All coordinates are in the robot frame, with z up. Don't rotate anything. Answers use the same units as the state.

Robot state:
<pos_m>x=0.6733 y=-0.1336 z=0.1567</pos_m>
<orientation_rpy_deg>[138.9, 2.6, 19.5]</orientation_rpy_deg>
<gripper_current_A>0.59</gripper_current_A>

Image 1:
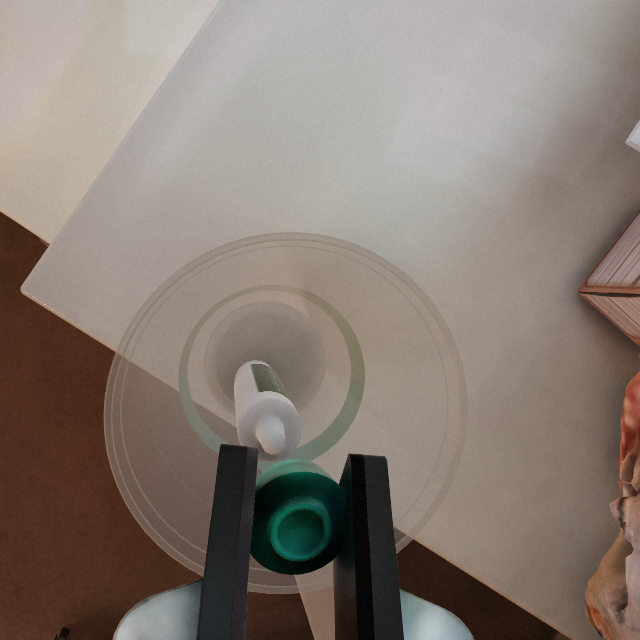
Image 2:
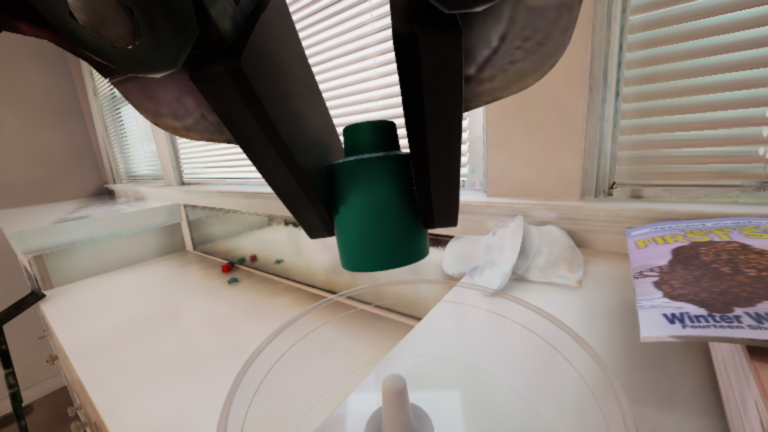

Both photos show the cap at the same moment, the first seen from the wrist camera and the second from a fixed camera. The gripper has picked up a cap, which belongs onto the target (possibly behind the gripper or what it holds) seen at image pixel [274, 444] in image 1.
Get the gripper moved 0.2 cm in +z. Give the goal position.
x=0.6733 y=-0.1336 z=0.1587
